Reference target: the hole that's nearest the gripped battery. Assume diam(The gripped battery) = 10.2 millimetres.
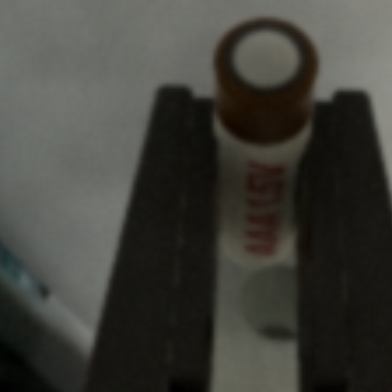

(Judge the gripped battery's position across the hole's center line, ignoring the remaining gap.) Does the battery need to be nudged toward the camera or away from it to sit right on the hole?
Toward it
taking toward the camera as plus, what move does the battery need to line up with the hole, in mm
+3.4 mm
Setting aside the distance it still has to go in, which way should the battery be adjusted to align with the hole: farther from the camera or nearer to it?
Nearer
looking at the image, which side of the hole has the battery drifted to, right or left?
left
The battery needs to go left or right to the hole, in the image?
Right
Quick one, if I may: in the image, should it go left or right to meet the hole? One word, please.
right
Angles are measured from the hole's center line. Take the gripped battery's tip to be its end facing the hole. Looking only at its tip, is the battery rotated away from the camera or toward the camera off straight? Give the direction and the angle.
Away from the camera, 9°
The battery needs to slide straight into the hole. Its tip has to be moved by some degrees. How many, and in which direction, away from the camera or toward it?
9 degrees, toward the camera.
